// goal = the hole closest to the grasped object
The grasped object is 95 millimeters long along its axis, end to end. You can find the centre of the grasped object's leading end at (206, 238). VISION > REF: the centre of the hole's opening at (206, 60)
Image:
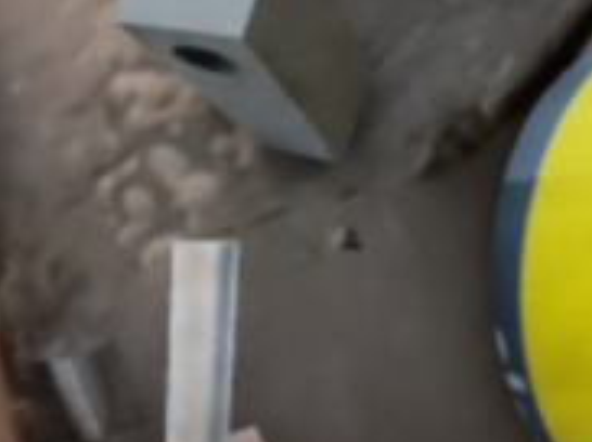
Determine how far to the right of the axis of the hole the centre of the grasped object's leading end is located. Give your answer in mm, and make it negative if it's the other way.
+8.8

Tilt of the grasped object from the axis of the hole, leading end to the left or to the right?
Left

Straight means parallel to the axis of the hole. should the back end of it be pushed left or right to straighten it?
left
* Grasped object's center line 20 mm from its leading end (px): (201, 359)
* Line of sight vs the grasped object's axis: 88°
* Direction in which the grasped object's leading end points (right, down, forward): [0.04, -0.99, -0.11]
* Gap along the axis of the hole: 28.7 mm
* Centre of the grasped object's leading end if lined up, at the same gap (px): (154, 222)
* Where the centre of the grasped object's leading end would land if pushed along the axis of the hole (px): (257, 75)
